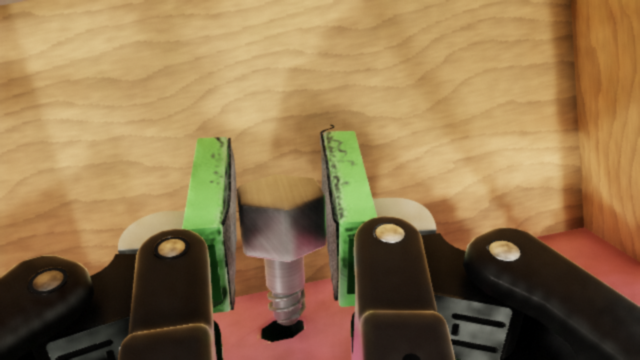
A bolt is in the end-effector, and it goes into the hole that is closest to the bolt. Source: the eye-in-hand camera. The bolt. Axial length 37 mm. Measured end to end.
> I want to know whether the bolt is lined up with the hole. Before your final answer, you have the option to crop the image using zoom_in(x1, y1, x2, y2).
zoom_in(170, 150, 360, 340)
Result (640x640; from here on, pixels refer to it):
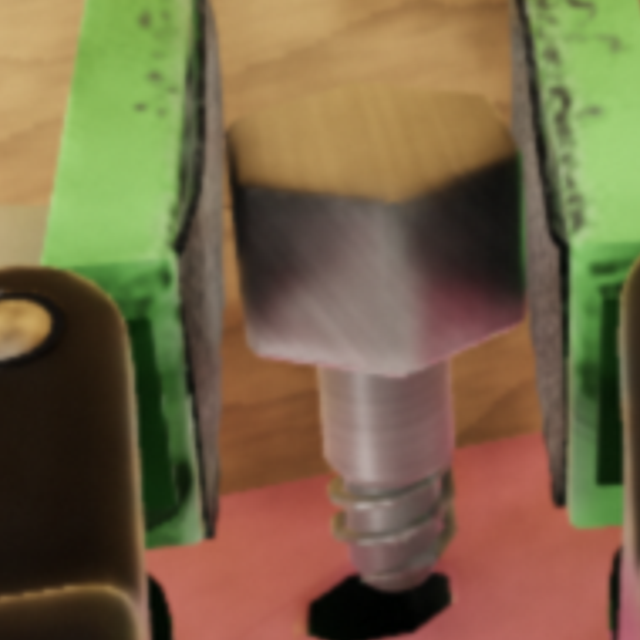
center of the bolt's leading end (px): (396, 573)
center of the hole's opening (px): (377, 596)
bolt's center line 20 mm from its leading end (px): (383, 345)
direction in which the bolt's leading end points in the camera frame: [0.03, 0.93, 0.36]
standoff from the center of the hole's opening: 2 mm
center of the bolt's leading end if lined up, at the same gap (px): (372, 575)
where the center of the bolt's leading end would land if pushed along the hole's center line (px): (401, 594)
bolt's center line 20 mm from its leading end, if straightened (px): (345, 337)
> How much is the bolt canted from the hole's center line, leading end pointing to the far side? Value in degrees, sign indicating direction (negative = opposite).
7
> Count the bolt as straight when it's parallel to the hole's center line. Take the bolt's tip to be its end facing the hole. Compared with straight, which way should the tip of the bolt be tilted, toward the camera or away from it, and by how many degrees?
Toward the camera, 7°
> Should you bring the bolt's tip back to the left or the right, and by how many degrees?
The right, 7°
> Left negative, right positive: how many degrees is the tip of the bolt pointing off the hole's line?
-7°
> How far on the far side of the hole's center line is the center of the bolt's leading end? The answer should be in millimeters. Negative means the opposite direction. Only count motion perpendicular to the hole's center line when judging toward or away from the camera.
-1
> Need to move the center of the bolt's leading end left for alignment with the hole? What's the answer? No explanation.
yes
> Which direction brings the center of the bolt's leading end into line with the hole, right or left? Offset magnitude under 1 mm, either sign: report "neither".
left
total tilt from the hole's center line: 10 degrees
